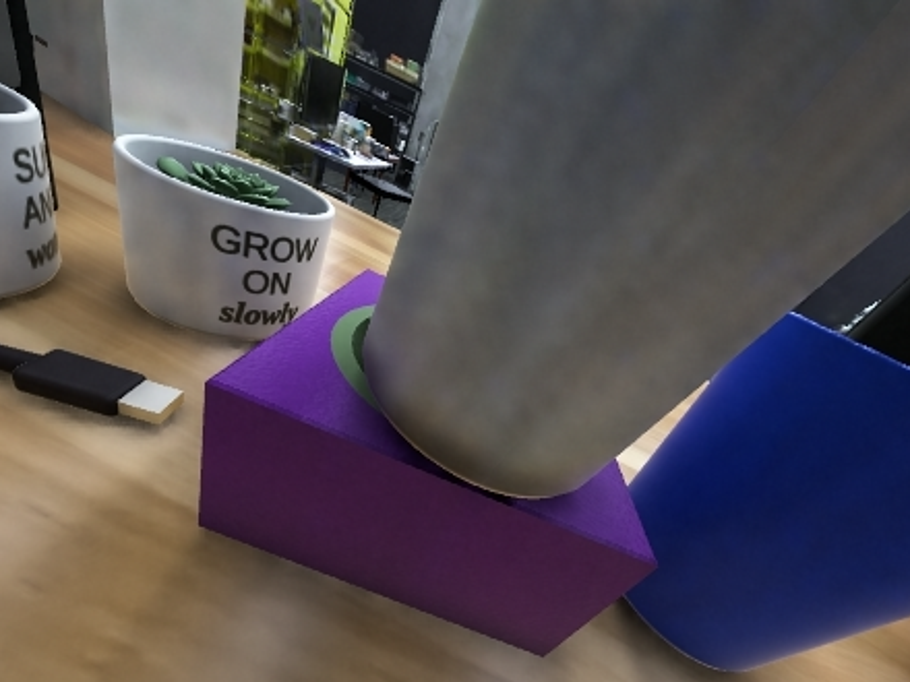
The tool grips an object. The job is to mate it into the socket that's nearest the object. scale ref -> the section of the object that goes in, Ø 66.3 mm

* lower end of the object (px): (479, 396)
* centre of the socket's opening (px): (461, 368)
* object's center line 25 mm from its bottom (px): (532, 316)
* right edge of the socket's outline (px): (561, 419)
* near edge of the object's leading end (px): (443, 474)
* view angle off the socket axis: 64 deg
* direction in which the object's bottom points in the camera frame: [-0.41, 0.71, 0.57]
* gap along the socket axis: 3.3 mm
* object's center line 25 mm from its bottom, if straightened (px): (525, 311)
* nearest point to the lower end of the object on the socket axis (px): (465, 360)
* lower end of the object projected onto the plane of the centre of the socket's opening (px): (473, 405)
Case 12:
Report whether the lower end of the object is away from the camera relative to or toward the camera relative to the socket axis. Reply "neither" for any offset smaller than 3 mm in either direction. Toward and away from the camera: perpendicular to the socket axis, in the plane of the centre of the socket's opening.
toward
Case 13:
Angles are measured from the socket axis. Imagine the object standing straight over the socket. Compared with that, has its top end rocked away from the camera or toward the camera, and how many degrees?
Toward the camera, 3 degrees.
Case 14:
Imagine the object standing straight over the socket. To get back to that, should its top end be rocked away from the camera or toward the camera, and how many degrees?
Away from the camera, 3 degrees.
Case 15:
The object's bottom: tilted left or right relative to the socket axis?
left
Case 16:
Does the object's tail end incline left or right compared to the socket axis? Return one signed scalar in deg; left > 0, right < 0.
-4
